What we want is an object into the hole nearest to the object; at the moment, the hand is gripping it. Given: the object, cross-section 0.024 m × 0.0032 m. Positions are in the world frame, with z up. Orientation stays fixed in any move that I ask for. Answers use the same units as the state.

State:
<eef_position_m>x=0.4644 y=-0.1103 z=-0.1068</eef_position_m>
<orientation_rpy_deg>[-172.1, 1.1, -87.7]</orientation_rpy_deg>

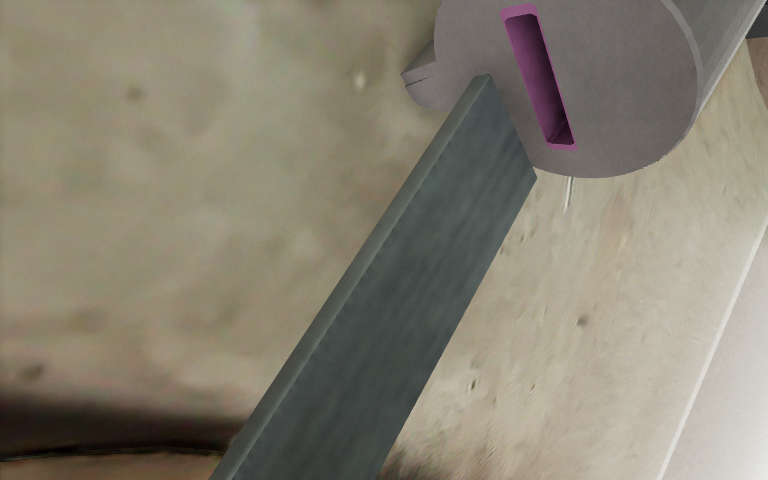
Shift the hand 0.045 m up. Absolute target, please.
x=0.4644 y=-0.1103 z=-0.0618
